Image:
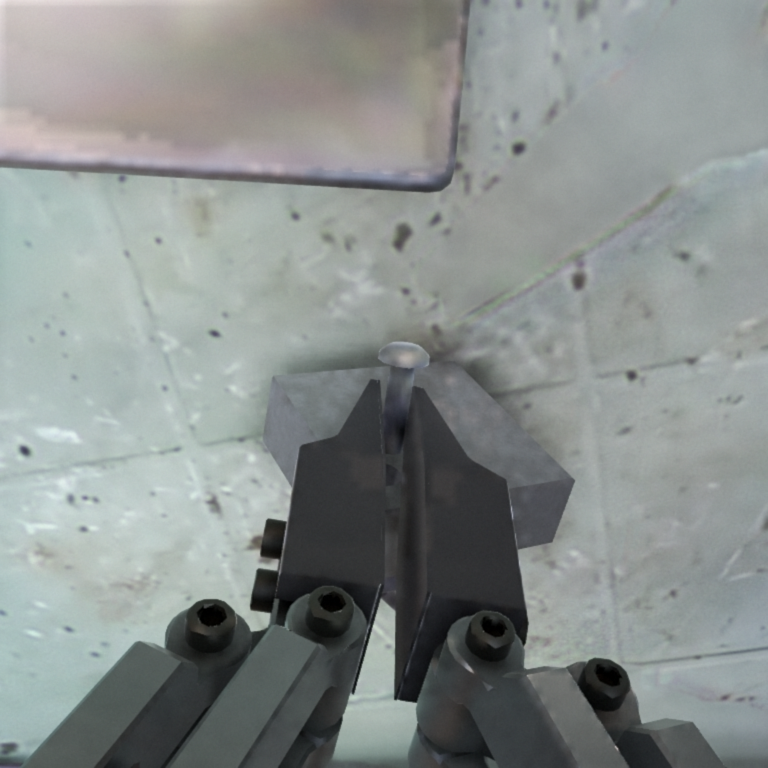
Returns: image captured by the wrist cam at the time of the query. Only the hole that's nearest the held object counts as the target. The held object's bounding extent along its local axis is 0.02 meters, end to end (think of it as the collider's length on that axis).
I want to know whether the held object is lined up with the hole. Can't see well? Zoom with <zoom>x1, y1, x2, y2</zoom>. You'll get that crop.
<zoom>330, 340, 520, 530</zoom>
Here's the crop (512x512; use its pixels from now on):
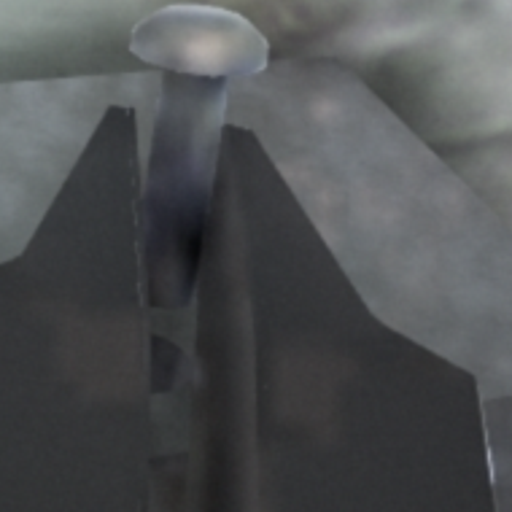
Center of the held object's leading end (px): [162, 295]
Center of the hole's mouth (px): [141, 362]
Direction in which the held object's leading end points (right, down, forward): [-0.13, 0.93, 0.35]
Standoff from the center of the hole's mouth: 2.2 mm
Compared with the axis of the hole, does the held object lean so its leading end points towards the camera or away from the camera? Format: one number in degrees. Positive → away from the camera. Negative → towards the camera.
-9
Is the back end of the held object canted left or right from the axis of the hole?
Left
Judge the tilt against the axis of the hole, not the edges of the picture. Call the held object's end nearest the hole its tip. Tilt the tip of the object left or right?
Left
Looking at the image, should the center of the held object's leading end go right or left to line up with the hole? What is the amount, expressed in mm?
Left, 0.3 mm
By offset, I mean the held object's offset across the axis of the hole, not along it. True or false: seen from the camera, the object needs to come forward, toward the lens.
True
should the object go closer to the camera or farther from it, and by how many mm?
closer to the camera, 5.2 mm
